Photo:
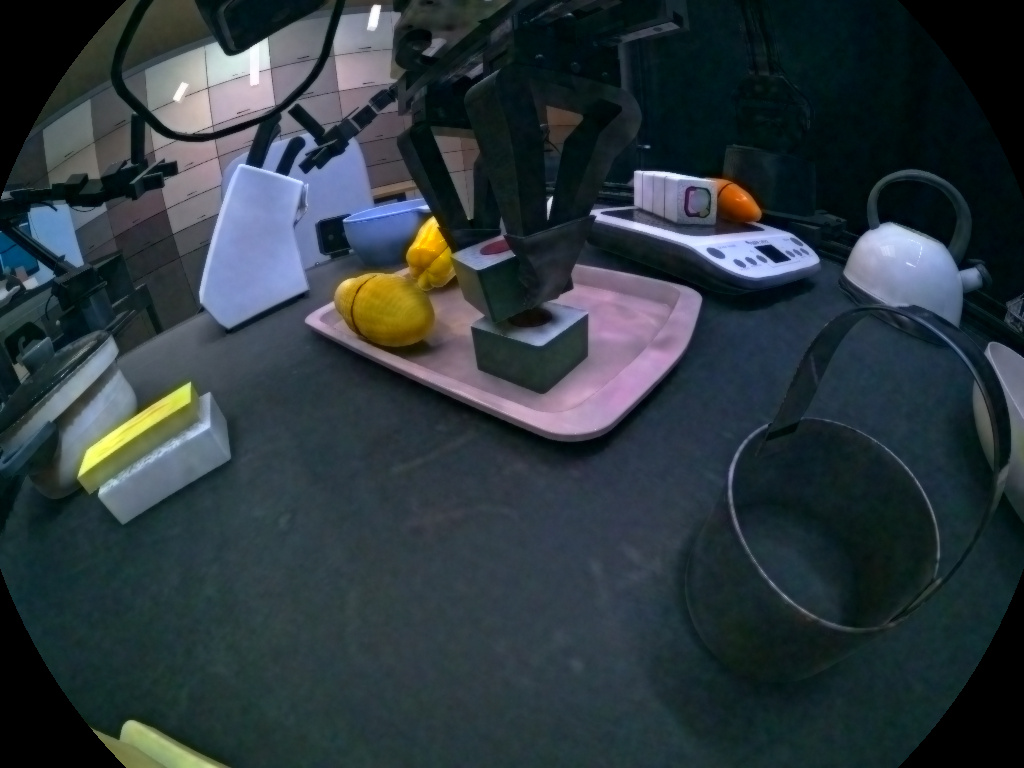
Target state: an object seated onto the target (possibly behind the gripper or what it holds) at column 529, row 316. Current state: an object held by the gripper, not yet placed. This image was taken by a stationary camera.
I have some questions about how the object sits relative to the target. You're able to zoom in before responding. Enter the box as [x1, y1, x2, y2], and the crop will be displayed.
[390, 220, 600, 430]
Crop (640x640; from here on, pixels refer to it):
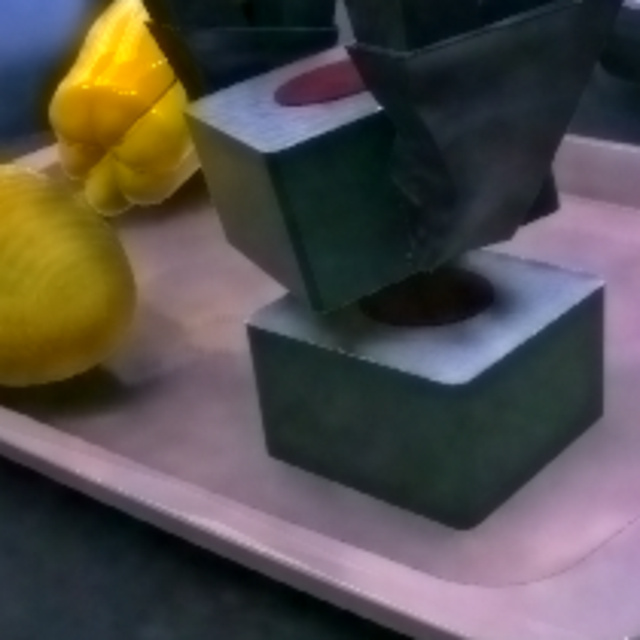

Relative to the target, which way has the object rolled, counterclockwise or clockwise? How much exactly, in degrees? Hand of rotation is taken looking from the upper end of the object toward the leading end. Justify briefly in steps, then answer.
Across its leading end, its midline runs from [267, 277] to [494, 180]
Matched to the target, that would run from [299, 288] to [459, 173]
So it's rolled about 25° clockwise
Answer: 25° clockwise

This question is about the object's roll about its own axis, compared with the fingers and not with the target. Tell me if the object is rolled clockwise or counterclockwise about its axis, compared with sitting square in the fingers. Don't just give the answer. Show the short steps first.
Across its leading end, its midline runs from [267, 277] to [494, 180]
Square in the fingers, that would run from [274, 281] to [485, 177]
So it's rolled about 7° clockwise
Answer: Clockwise

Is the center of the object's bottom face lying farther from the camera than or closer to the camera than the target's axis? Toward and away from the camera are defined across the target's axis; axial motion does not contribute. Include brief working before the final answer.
Leading end at [384, 226], target at [426, 293]
Gap along the axis ≈ 7.7 mm
Pushed straight on, it lands at [389, 277]
Its miss has a component of 19.0 px farther from the camera
Scale that way ≈ 2.95 px/mm
Offset = 19.0 / 2.95 = 6.4 mm
Answer: Farther

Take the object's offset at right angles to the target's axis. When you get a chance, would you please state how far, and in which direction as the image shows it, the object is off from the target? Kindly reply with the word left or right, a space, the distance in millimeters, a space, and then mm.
left 4.9 mm

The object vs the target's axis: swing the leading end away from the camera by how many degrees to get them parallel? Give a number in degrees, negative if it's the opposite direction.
-1

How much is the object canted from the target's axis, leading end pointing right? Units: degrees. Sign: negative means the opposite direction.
+9

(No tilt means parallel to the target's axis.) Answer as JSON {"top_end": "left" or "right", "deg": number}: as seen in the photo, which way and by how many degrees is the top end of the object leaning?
{"top_end": "left", "deg": 9}

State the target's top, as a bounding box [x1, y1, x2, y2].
[235, 226, 613, 383]

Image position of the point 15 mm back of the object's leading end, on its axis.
[356, 125]

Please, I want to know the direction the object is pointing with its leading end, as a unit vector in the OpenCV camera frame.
[0.25, 0.78, 0.57]

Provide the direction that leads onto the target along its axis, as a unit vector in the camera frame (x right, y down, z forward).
[0.09, 0.82, 0.57]

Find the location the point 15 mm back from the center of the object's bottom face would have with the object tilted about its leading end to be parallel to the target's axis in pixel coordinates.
[374, 121]

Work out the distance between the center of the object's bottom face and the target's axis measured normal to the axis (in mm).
8.1
